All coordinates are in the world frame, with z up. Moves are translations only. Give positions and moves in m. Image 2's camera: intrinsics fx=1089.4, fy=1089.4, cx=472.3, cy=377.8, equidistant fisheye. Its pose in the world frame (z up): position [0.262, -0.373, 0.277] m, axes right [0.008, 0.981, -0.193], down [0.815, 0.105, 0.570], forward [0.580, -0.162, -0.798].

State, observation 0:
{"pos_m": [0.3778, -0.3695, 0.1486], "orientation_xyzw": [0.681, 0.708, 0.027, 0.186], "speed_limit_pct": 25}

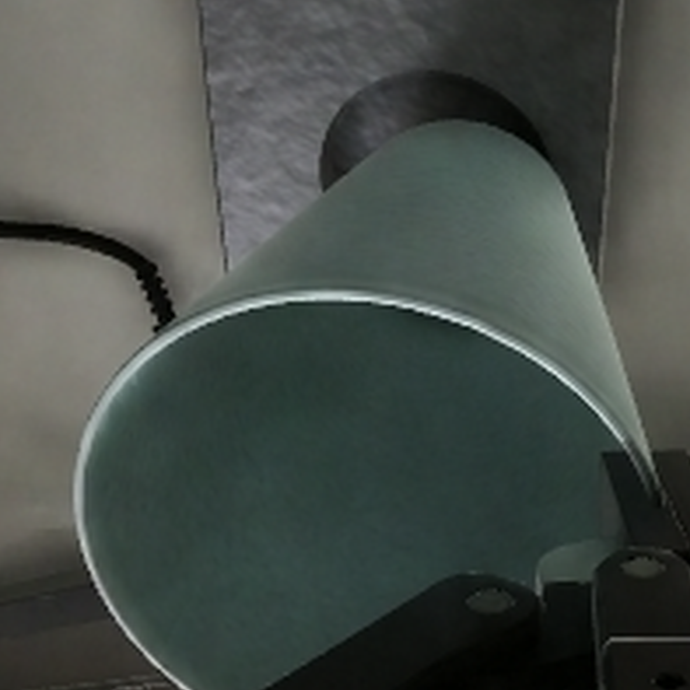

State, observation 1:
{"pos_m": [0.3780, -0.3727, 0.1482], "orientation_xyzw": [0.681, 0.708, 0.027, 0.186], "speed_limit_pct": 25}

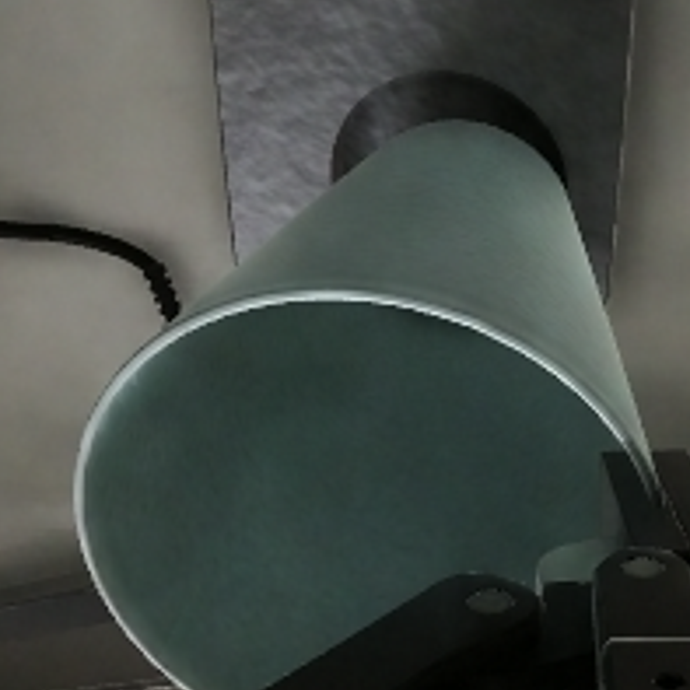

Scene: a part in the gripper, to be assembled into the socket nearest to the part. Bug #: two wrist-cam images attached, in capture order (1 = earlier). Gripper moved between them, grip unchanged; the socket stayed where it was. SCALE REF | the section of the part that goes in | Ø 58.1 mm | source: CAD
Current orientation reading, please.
[0.681, 0.708, 0.027, 0.186]
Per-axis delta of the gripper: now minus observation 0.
[0.0002, -0.0032, -0.0004]
